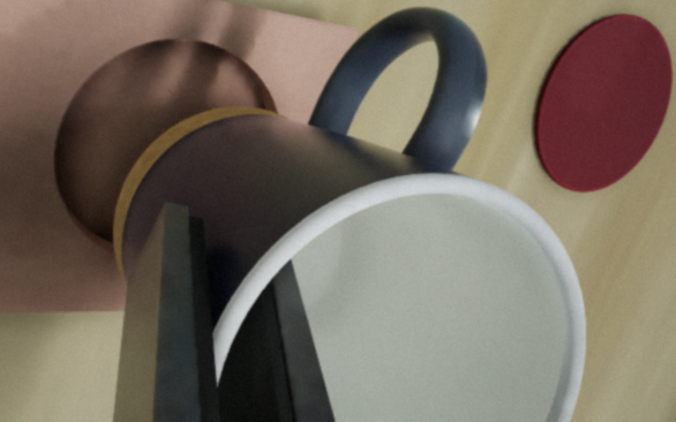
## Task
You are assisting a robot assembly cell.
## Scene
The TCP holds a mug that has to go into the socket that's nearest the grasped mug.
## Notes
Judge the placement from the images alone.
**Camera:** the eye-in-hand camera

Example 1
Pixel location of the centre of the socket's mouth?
[175, 156]
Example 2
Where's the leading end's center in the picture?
[233, 225]
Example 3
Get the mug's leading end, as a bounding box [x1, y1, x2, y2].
[112, 106, 340, 337]
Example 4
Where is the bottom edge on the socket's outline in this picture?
[179, 261]
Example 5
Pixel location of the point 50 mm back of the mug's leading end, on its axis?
[295, 283]
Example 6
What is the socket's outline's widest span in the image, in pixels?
236 px
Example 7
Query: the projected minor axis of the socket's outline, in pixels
215 px
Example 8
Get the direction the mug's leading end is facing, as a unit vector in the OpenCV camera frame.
[-0.32, -0.17, 0.93]
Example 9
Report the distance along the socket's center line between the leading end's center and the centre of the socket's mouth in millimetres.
20 mm
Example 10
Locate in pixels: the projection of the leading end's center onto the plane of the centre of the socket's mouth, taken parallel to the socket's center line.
[213, 203]
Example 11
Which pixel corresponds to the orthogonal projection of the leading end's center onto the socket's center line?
[193, 175]
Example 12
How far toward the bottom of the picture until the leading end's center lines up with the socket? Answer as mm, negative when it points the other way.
-19
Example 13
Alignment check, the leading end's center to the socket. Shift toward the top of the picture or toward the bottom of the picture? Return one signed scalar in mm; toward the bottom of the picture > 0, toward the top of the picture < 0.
-19
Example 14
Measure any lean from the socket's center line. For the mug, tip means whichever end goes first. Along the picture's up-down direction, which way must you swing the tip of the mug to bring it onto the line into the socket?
Upward
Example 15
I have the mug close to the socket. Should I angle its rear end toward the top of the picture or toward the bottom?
Bottom
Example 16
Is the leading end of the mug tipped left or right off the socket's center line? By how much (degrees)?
Right, 3.4°
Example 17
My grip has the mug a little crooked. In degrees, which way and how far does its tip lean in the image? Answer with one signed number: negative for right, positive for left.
-3.4°
